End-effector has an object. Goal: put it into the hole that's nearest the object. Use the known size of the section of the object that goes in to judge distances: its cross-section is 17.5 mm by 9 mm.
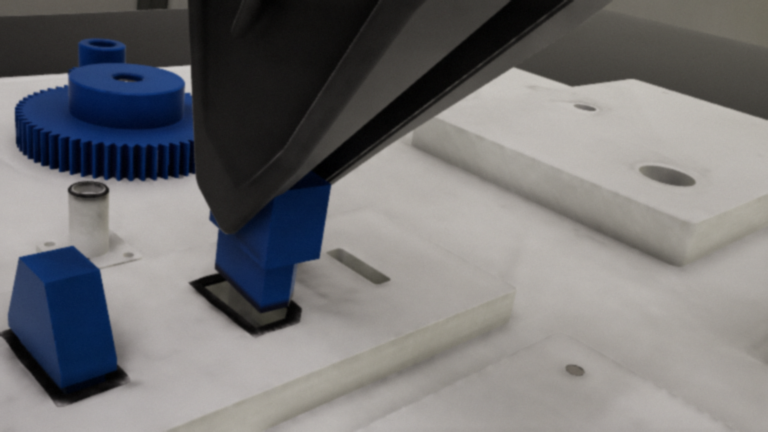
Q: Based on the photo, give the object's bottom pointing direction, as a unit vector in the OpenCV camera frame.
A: [-0.17, 0.90, 0.40]
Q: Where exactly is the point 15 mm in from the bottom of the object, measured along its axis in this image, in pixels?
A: [266, 215]
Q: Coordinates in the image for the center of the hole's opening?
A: [249, 298]
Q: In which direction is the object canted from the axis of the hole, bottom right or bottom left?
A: left
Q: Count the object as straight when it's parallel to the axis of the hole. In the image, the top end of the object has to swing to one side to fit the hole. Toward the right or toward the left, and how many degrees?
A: Toward the left, 2°
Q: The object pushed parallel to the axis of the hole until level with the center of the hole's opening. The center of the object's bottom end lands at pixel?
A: [255, 304]
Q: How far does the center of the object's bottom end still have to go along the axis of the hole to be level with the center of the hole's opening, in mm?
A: 4.1 mm
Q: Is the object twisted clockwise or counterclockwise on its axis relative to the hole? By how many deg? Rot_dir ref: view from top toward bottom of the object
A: clockwise, 5°
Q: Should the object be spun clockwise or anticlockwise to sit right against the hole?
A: anticlockwise
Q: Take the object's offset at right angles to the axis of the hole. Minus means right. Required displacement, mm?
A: 1.3 mm
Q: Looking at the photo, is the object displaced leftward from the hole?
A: No
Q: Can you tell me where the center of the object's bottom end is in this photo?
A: [257, 285]
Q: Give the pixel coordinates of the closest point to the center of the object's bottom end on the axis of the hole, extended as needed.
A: [250, 280]
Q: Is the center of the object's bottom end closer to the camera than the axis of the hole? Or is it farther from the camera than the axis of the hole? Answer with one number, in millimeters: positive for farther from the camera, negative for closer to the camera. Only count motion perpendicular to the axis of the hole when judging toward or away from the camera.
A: -1.8
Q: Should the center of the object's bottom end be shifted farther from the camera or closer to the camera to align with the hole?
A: farther
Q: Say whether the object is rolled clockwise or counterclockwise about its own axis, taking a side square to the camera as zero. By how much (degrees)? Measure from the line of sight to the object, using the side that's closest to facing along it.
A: counterclockwise, 34°
